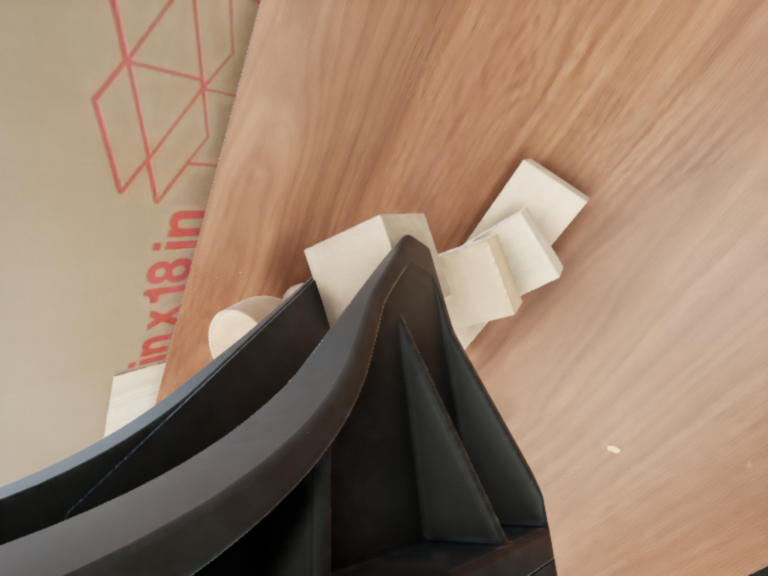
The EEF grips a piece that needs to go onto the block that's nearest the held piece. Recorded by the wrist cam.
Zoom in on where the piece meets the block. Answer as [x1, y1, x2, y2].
[310, 130, 590, 410]
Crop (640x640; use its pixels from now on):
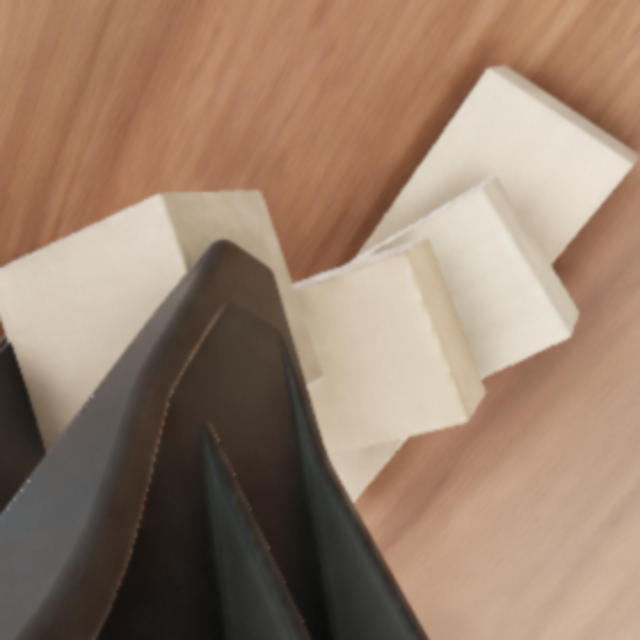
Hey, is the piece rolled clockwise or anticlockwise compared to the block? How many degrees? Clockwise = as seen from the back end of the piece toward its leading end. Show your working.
Across its leading end, its midline runs from [177, 225] to [238, 404]
Matched to the block, that would run from [177, 225] to [238, 404]
So it's rolled about 0°
Final answer: 0°
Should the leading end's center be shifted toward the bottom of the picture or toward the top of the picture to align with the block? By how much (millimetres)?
10.8 mm down
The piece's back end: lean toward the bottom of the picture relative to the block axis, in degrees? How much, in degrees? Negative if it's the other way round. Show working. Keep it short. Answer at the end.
Leading end at [207, 314]
20 mm back along its center line: [137, 334]
If it were straight, that would be at [142, 351]
The difference has a component of 15.4 px toward the top of the picture
At about 7.09 px/mm, that's 15.4 / 7.09 = 2.2 mm
Its back end leans asin(2.2 / 20) = 6° that way, so its leading end points toward the bottom of the picture
Final answer: -6
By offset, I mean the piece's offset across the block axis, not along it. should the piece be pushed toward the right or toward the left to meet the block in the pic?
toward the right
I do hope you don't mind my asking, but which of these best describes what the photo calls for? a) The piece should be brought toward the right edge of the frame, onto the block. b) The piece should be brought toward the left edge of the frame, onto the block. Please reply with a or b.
a
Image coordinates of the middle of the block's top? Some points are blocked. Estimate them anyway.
[354, 362]
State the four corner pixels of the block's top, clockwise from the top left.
[248, 306], [404, 250], [470, 424], [310, 462]
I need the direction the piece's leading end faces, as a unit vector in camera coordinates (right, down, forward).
[0.50, -0.17, 0.85]
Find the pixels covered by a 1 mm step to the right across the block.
6.0
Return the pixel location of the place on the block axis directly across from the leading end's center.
[312, 401]
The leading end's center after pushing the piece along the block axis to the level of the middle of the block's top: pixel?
[259, 286]
